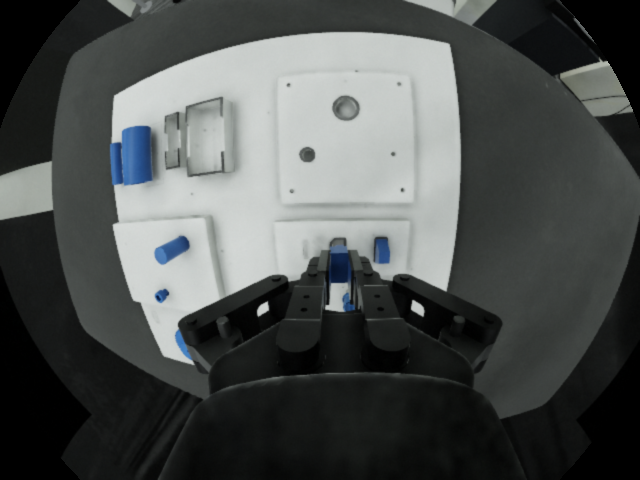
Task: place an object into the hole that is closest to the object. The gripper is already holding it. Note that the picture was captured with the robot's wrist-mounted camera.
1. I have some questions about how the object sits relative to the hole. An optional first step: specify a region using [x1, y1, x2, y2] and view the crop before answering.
[290, 200, 390, 300]
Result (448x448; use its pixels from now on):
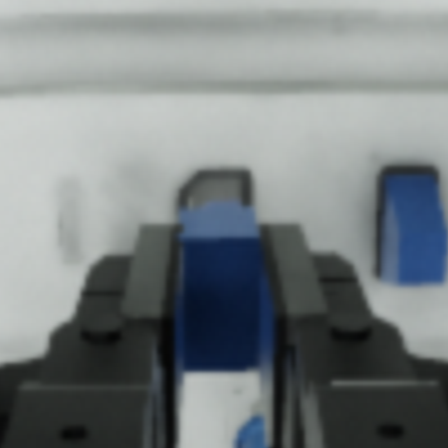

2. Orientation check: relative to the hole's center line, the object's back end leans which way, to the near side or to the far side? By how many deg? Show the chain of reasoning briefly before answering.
If it were straight, the object would be seen about 21° from end-on
It's seen about 17° from end-on
Its back end leans 21 - 17 = 4° to the near side, so its leading end points to the far side
Answer: Near side, 4 deg

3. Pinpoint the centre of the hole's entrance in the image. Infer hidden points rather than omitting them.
(215, 226)

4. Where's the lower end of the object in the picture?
(217, 250)

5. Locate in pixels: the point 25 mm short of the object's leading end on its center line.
(220, 300)

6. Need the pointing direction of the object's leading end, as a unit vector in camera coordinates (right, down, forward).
[0.06, -0.23, 0.97]

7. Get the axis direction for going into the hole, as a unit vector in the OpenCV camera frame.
[0.08, -0.29, 0.95]

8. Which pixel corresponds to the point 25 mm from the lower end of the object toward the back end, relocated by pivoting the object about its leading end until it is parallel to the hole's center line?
(216, 309)

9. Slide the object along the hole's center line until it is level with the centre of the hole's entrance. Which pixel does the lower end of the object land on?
(217, 214)

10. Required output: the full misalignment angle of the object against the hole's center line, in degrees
3 deg
